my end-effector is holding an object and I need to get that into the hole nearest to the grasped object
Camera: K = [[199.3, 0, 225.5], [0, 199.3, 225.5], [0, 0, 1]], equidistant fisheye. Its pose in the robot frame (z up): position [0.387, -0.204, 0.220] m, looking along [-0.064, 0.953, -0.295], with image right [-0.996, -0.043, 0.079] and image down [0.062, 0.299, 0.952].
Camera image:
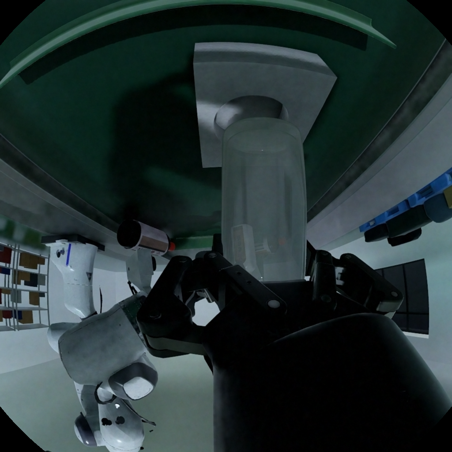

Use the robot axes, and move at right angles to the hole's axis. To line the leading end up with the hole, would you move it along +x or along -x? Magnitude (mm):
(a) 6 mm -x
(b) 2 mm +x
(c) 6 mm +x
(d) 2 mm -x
c

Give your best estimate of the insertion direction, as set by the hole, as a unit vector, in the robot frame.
[0.00, 0.00, -1.00]

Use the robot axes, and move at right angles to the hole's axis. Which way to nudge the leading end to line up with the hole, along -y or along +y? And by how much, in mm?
+y, 2 mm

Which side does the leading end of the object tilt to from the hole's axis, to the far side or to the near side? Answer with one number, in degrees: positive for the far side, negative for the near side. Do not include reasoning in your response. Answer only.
-16

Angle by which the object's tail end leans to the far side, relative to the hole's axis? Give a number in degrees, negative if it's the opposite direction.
16

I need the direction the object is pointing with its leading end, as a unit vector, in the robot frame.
[-0.06, -0.30, -0.95]

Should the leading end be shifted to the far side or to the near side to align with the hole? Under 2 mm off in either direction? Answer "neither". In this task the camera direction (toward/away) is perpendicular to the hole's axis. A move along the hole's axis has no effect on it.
neither

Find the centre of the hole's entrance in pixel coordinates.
(251, 124)

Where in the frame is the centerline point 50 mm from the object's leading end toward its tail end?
(263, 192)

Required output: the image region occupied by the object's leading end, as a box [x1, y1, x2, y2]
[223, 115, 299, 148]

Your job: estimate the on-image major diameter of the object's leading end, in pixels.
76 px

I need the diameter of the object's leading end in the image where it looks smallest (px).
33 px

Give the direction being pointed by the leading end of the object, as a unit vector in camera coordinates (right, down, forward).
[0.00, -1.00, -0.01]

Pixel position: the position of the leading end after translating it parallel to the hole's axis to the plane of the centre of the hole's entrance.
(258, 123)

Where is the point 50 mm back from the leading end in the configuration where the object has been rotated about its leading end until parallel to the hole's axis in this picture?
(272, 186)

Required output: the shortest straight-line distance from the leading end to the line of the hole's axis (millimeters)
6 mm
